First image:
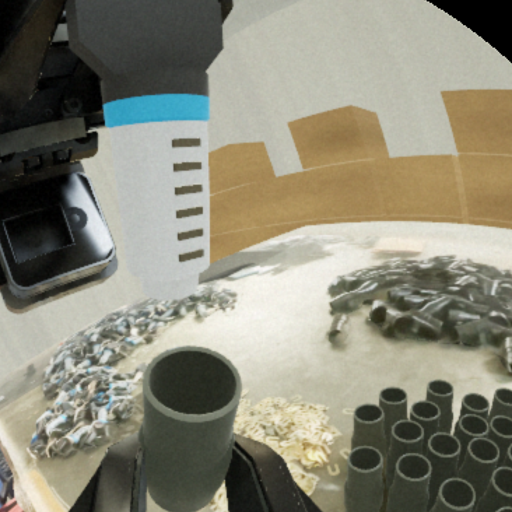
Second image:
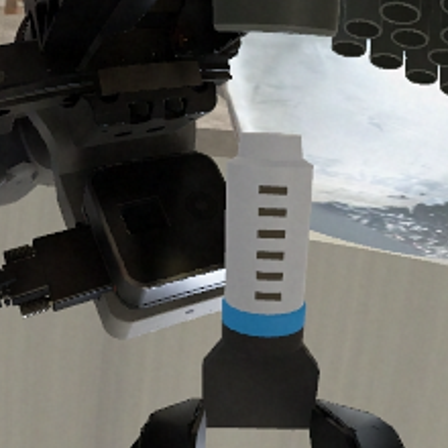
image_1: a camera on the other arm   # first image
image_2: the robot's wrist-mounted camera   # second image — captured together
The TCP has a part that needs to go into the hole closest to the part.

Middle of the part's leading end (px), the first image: [170, 288]
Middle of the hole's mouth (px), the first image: [193, 378]
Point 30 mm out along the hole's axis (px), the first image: [207, 244]
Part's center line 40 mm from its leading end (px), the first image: [153, 65]
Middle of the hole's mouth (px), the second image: [275, 31]
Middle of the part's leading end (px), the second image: [271, 133]
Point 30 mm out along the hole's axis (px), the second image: [269, 188]
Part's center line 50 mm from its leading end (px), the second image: [259, 391]
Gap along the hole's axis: 18 mm
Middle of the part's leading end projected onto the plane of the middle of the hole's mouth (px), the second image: [274, 31]
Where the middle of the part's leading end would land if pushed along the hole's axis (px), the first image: [168, 355]

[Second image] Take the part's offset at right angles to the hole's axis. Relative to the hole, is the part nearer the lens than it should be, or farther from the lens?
Nearer

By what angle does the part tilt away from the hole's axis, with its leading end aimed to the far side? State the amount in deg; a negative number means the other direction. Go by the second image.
+9

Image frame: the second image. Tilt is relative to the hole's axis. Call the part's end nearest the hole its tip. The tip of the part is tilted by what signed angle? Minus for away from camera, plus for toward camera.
-9°

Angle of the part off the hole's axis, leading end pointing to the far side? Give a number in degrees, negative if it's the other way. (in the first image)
-7
